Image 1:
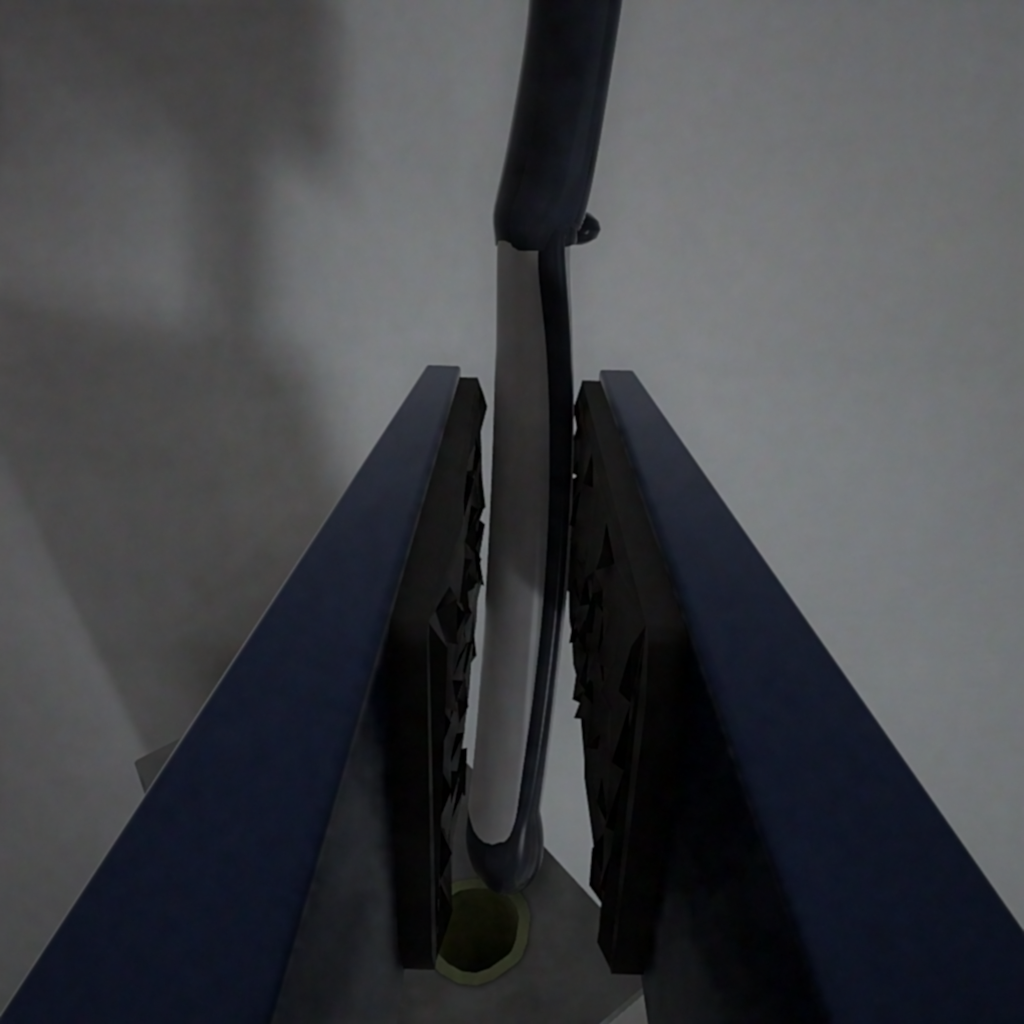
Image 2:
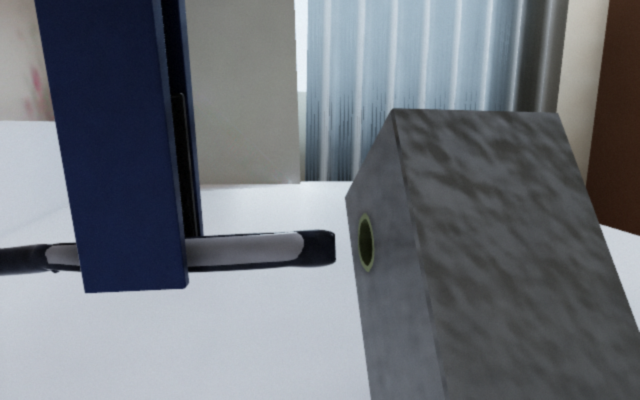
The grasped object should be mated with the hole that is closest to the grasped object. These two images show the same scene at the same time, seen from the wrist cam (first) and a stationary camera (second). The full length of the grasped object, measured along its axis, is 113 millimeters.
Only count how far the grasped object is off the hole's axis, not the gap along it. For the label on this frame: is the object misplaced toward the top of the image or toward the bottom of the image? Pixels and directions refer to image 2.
Bottom
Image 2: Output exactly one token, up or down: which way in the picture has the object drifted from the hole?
down
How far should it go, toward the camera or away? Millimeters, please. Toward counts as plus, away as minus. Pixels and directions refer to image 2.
+5.6 mm
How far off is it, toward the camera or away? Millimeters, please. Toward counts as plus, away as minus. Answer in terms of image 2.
-5.6 mm
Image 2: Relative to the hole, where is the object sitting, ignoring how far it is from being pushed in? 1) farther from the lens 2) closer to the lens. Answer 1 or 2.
1
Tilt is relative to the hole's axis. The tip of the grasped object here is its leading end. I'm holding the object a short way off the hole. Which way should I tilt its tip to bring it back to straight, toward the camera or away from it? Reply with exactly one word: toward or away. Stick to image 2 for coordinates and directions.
away
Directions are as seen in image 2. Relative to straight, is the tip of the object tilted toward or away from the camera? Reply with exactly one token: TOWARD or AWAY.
TOWARD
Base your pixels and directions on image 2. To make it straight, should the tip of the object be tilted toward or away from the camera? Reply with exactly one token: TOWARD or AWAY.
AWAY
